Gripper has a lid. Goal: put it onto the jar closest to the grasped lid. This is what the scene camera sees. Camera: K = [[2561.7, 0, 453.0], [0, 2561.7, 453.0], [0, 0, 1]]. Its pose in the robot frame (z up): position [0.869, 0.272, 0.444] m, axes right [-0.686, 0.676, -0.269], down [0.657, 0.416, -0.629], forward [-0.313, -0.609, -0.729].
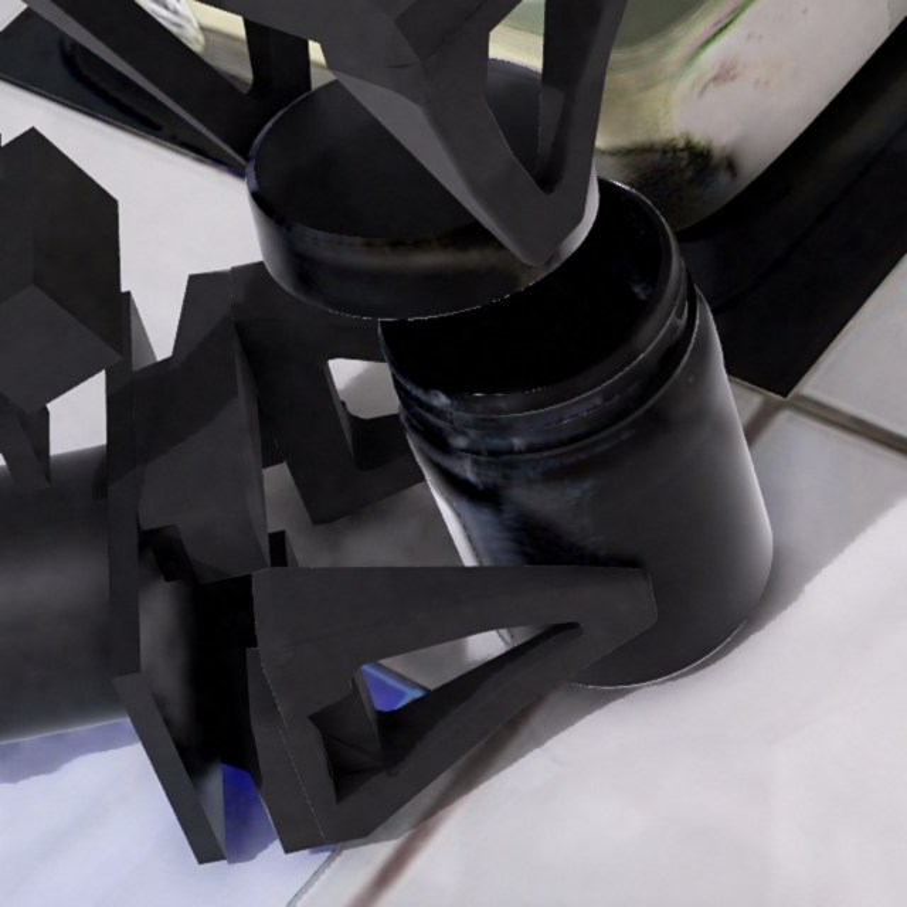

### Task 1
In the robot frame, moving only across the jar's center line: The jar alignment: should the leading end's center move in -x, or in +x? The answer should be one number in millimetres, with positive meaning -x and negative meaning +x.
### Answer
3.9
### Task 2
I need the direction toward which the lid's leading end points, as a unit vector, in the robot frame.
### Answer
[0.20, 0.04, -0.98]
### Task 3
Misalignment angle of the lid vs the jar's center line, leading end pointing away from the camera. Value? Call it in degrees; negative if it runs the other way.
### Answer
-7.8
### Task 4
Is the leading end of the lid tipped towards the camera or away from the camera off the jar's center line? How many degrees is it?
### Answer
Towards, 7.8°
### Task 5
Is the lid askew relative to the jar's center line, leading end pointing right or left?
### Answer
Left
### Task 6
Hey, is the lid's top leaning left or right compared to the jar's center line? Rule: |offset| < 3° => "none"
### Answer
Right
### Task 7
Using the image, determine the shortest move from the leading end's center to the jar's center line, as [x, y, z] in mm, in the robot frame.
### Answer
[-3.9, 17.9, 0.0]
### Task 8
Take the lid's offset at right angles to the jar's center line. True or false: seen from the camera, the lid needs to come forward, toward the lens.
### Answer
True
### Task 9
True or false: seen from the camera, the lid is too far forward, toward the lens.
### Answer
False
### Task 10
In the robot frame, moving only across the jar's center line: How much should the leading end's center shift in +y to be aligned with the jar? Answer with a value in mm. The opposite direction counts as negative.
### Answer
17.9
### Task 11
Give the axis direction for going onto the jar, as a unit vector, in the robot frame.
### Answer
[0.00, 0.00, -1.00]
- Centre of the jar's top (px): (522, 278)
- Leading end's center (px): (428, 216)
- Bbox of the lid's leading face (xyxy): [260, 122, 599, 321]
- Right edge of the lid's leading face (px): (595, 176)
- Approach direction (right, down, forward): [0.27, 0.63, 0.73]
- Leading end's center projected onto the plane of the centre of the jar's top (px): (444, 256)
